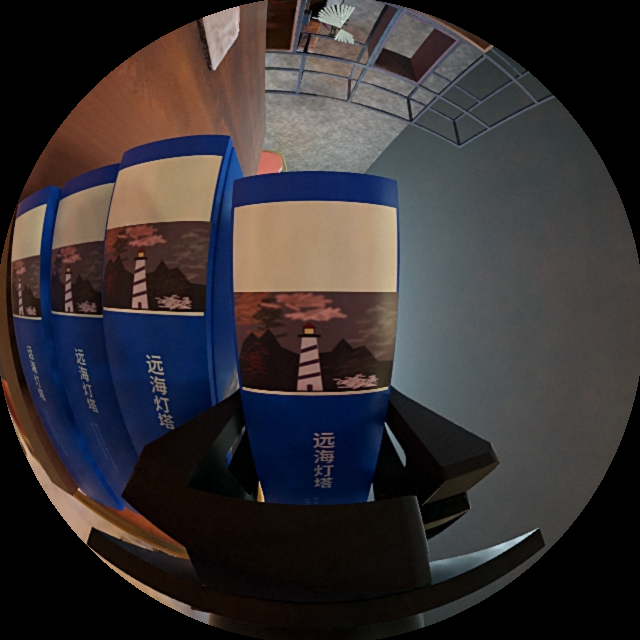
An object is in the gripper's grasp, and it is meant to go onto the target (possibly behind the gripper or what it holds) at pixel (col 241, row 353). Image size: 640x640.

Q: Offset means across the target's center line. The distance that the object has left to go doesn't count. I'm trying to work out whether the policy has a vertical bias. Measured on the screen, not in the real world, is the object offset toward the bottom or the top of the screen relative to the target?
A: Bottom

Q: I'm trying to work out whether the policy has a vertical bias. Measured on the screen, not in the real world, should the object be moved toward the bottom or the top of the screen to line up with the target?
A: Top

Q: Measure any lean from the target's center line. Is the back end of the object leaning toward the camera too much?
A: Yes
